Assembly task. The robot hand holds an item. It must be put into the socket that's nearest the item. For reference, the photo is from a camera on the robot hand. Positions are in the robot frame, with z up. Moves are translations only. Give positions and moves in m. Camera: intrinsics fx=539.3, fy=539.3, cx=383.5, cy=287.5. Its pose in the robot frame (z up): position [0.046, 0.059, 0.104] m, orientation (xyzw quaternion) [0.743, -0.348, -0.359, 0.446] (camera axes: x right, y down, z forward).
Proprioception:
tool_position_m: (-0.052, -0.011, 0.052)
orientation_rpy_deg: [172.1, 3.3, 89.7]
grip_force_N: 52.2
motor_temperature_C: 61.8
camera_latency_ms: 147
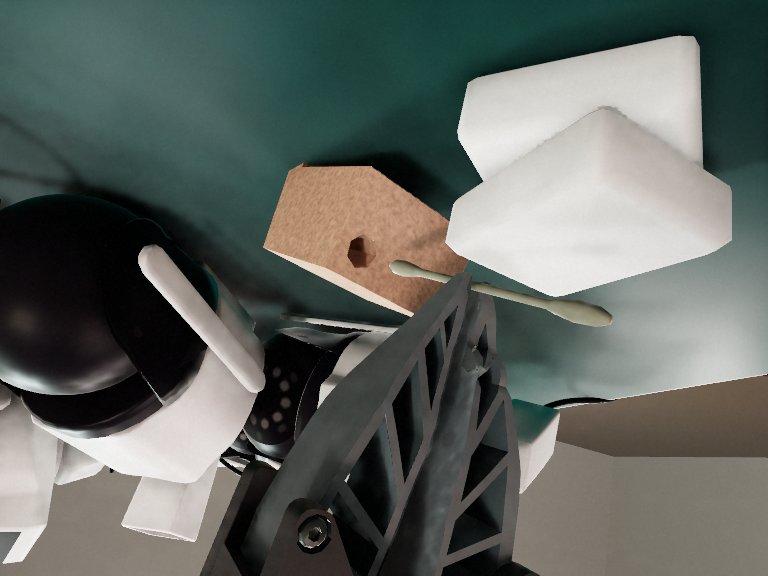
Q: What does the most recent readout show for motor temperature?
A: 61.8 C
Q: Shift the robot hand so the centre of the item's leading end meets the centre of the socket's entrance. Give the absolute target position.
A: (-0.059, -0.004, 0.049)
